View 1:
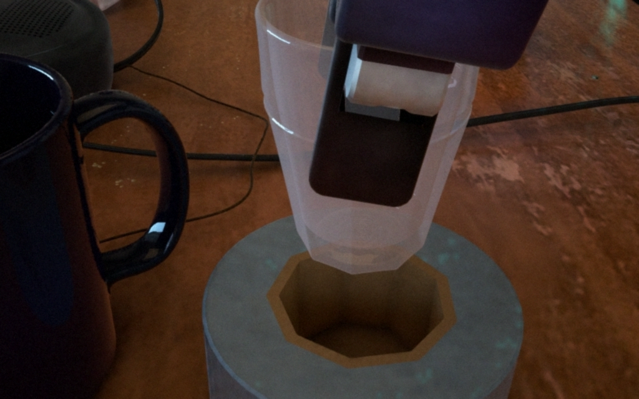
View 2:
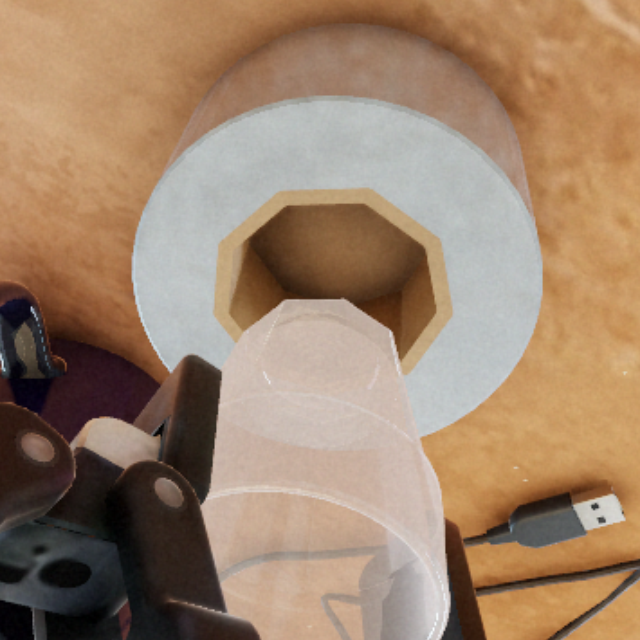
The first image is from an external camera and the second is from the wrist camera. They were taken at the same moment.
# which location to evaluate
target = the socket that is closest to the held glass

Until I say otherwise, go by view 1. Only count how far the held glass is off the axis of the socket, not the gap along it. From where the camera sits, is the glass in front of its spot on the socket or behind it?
in front
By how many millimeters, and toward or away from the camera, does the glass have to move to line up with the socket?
1.1 mm away from the camera.
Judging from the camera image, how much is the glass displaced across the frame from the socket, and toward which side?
1.6 mm toward the left
